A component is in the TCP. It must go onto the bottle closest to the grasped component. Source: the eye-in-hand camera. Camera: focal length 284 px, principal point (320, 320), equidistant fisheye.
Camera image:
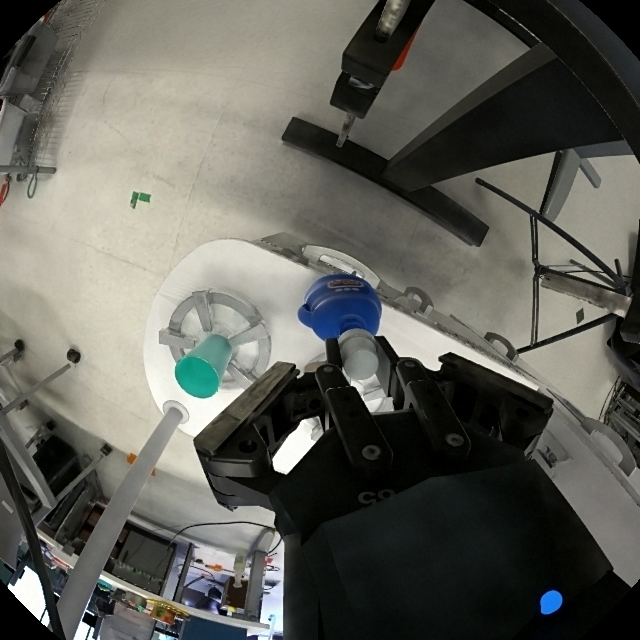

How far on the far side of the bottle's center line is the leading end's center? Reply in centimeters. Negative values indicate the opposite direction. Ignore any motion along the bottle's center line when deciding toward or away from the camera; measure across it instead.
-0.6

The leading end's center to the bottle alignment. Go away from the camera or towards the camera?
Away

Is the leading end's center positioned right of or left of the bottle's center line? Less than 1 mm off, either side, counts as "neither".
neither

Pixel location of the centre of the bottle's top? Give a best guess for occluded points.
(352, 334)

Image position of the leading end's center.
(355, 347)

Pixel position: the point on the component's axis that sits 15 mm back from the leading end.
(359, 358)

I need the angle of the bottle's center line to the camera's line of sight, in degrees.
24

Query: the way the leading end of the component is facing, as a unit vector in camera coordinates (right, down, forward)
[-0.01, -0.34, 0.94]

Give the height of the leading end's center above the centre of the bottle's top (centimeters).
3.3

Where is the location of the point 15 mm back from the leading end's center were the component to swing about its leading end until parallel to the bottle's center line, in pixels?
(359, 358)

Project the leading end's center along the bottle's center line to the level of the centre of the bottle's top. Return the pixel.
(350, 327)

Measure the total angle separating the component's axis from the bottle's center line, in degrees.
0
